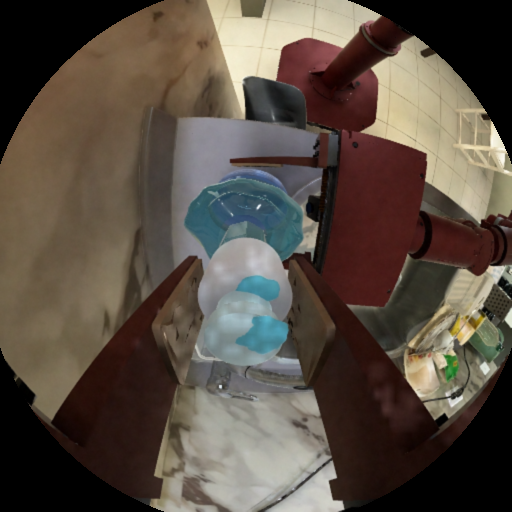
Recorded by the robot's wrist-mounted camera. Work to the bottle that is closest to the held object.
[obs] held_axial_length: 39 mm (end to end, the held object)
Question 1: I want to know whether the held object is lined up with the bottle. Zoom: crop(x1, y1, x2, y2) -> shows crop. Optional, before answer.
crop(160, 210, 360, 410)
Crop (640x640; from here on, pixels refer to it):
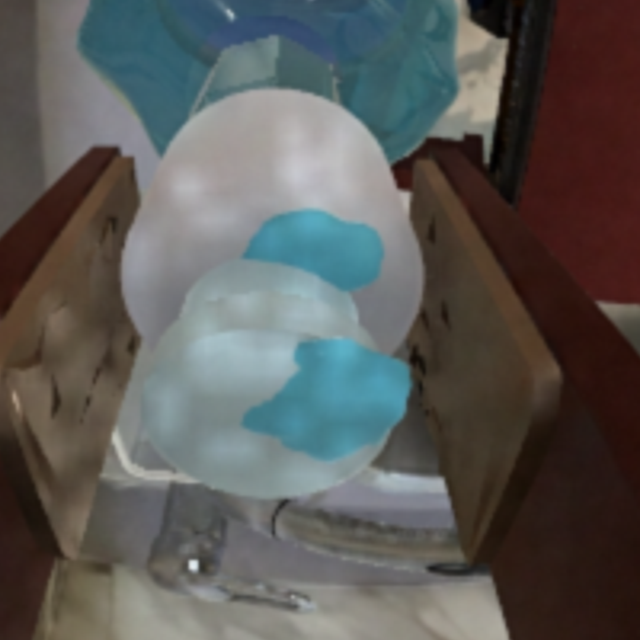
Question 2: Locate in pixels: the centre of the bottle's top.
(262, 158)
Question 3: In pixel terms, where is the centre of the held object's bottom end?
(274, 204)
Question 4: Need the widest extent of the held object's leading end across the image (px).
237
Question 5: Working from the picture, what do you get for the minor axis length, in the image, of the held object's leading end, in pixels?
213
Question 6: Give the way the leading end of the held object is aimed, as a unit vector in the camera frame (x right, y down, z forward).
[-0.03, -0.36, 0.93]
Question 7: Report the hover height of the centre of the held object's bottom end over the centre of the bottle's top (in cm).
1.19
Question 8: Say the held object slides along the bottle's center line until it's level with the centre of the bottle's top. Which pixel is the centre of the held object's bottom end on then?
(278, 160)
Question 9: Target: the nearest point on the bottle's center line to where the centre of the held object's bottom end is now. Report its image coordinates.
(256, 202)
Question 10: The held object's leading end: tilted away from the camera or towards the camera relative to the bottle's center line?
away
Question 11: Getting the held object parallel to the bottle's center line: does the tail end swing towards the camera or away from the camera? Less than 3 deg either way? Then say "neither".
away
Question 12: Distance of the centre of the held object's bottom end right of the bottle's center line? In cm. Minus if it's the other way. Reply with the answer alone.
+0.24
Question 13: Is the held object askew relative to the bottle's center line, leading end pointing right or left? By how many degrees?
1 deg left
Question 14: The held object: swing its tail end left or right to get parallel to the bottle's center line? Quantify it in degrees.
1 deg left
